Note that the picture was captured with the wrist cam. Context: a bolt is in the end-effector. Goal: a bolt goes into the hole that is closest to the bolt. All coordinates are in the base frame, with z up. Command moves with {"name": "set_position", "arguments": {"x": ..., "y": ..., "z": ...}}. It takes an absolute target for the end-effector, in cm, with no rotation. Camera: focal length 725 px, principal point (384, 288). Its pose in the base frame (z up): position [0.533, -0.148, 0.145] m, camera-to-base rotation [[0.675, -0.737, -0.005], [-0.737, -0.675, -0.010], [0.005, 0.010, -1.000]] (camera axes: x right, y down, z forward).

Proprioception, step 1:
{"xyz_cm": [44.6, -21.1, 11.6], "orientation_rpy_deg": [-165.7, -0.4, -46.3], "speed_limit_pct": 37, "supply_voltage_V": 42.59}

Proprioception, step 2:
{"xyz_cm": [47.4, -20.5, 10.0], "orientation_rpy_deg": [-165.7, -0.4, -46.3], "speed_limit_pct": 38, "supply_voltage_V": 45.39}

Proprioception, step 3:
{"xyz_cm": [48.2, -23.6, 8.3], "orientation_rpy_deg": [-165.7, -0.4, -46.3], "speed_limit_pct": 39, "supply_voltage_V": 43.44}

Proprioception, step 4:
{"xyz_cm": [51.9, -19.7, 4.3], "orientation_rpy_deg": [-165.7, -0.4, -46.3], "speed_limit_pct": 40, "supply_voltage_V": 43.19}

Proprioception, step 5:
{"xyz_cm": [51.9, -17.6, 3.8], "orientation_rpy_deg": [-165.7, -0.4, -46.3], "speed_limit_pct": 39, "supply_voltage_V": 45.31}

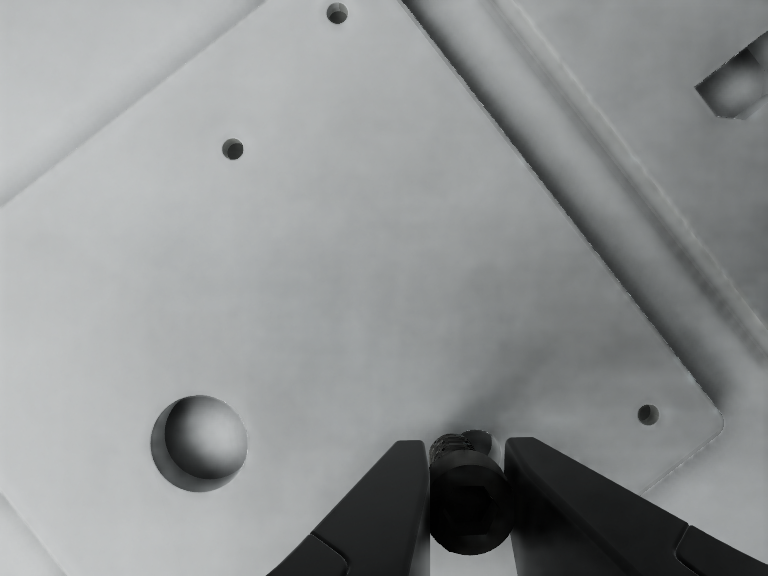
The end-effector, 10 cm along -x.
{"name": "set_position", "arguments": {"x": 41.9, "y": -17.6, "z": 3.8}}
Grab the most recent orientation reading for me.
[-165.7, -0.4, -46.3]
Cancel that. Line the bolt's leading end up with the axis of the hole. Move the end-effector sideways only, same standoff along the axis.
{"name": "set_position", "arguments": {"x": 52.2, "y": -18.0, "z": 3.8}}
